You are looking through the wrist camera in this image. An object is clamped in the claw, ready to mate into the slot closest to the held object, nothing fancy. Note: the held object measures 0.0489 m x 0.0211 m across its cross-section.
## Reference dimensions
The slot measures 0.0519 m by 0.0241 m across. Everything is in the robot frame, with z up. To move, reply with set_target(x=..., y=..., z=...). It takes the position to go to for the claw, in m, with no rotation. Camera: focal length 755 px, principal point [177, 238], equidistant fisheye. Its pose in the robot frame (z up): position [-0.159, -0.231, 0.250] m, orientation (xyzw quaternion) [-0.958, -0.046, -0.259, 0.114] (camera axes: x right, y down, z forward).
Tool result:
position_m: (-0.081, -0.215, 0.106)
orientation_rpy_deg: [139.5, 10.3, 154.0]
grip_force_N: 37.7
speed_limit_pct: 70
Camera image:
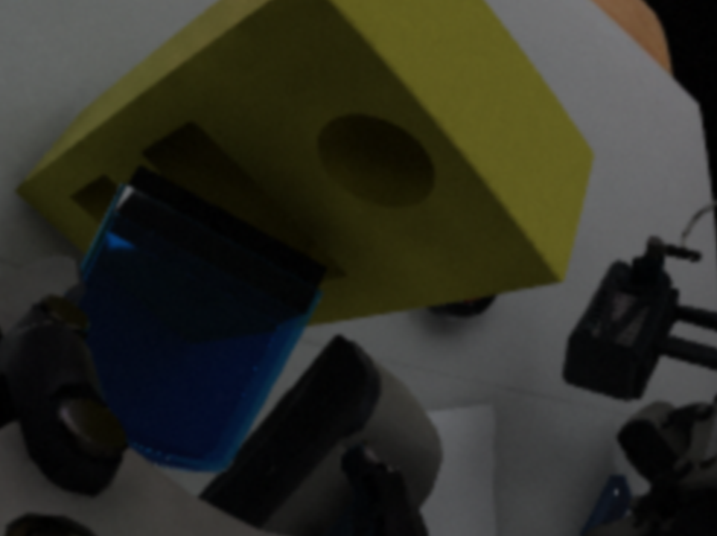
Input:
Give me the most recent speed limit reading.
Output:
70%
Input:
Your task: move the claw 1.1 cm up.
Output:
set_target(x=-0.081, y=-0.215, z=0.117)
